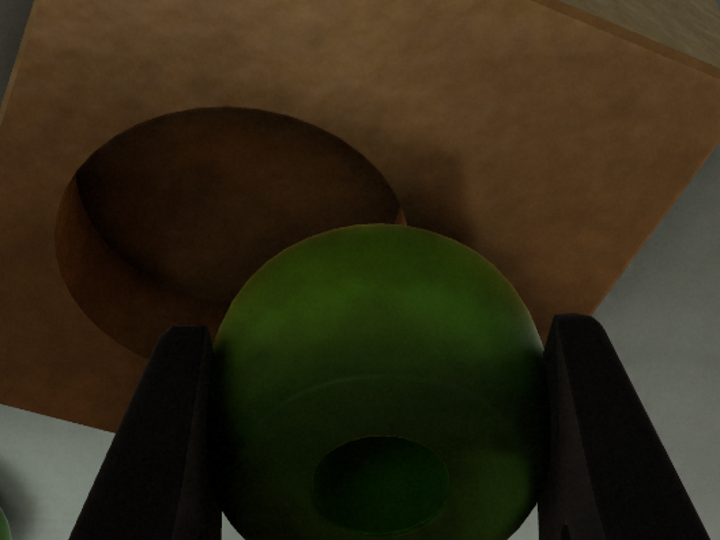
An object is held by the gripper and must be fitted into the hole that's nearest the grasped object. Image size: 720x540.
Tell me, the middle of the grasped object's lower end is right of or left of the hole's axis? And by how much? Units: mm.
right, 13 mm

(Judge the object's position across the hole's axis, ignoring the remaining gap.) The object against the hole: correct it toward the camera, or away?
toward the camera

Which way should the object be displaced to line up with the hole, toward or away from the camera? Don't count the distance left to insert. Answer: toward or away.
toward

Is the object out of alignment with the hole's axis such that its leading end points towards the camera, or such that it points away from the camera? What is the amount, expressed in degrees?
away, 4°

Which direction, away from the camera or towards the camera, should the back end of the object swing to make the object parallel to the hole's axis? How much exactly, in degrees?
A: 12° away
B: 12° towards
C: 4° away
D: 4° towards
C
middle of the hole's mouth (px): [235, 254]
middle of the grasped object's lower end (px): [377, 334]
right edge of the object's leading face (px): [520, 338]
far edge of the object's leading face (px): [369, 440]
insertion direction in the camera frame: [-0.06, -0.61, 0.79]
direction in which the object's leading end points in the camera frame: [-0.05, -0.55, 0.84]
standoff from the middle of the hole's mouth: 7 mm
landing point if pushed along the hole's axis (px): [374, 285]
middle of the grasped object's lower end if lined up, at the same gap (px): [230, 304]
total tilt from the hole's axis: 4°
